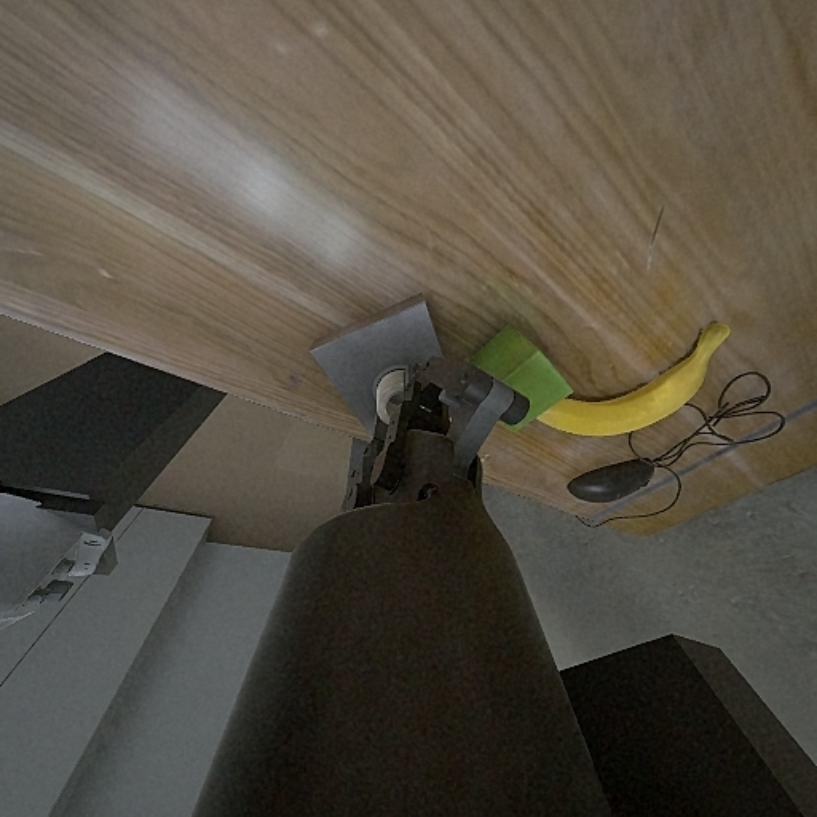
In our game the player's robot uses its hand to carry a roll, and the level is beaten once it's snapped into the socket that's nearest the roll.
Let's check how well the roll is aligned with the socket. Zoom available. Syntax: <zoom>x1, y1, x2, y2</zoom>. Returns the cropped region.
<zoom>330, 320, 490, 480</zoom>
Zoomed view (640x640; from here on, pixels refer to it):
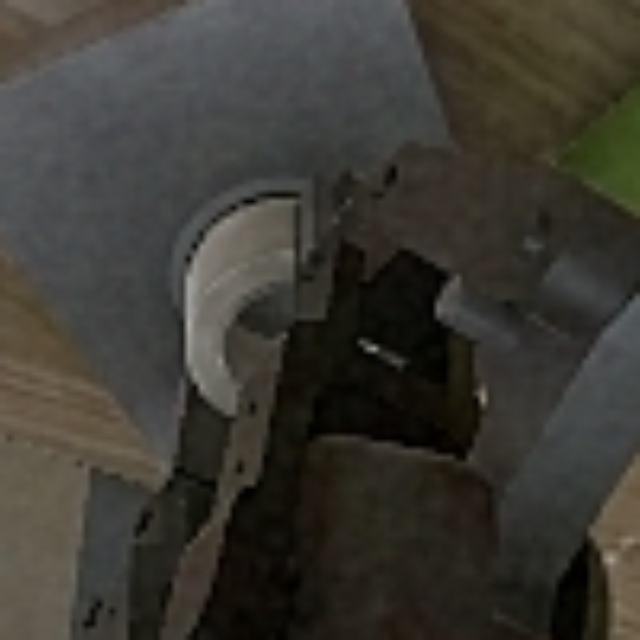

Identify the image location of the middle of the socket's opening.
(284, 277)

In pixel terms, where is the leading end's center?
(285, 285)

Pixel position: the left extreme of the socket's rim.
(187, 289)

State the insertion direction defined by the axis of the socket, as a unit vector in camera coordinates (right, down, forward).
[-0.09, -0.63, 0.77]

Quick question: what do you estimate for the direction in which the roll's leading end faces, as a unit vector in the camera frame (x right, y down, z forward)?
[-0.09, -0.56, 0.82]

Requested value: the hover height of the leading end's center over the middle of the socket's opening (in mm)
5.6 mm

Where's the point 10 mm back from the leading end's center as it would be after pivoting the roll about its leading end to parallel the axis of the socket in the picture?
(289, 315)

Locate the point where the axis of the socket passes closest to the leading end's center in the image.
(286, 293)

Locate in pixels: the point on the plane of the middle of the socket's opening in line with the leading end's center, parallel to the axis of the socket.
(283, 270)

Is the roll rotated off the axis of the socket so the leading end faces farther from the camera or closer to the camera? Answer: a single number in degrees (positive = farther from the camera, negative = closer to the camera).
5
